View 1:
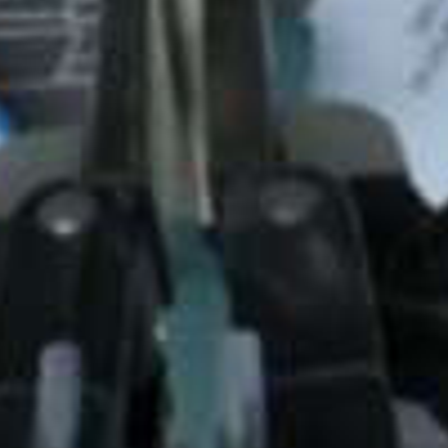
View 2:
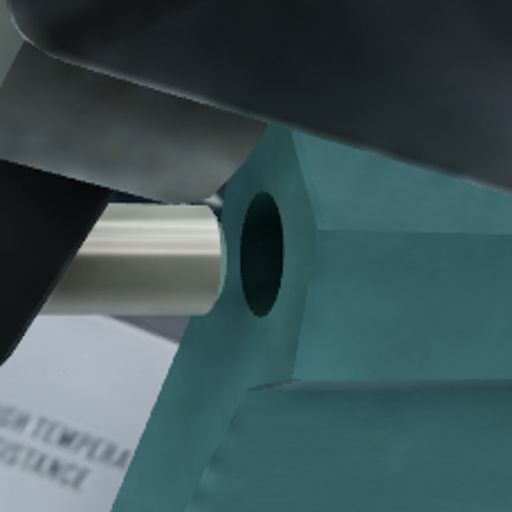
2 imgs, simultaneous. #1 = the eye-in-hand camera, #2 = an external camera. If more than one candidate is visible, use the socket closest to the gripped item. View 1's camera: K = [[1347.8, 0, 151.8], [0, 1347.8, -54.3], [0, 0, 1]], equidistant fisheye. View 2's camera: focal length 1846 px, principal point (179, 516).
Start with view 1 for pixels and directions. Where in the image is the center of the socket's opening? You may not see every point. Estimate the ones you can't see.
(236, 233)
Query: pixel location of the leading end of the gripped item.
(209, 211)
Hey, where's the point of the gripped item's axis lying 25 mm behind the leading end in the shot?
(190, 32)
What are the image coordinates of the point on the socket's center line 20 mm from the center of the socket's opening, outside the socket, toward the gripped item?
(222, 98)
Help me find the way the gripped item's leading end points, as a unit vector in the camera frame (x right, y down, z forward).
[0.11, 0.93, 0.34]
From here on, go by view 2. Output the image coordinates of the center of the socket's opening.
(261, 254)
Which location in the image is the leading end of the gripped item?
(213, 260)
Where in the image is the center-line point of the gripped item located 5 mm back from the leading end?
(147, 259)
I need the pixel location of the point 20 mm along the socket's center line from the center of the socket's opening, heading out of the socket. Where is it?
(3, 249)
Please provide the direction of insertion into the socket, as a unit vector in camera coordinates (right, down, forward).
[0.95, -0.03, 0.31]
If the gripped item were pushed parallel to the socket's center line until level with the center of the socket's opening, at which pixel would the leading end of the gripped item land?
(278, 261)
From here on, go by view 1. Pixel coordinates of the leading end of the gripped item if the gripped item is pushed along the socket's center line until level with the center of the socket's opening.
(213, 244)
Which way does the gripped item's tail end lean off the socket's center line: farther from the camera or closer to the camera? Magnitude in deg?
farther, 0.6°
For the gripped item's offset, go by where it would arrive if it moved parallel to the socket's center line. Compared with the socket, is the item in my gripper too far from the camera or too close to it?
It's too close to the camera.
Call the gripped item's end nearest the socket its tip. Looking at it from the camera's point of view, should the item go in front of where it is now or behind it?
behind
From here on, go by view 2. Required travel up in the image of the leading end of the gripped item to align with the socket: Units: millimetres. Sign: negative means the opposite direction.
0.5
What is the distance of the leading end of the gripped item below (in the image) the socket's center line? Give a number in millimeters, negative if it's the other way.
0.5
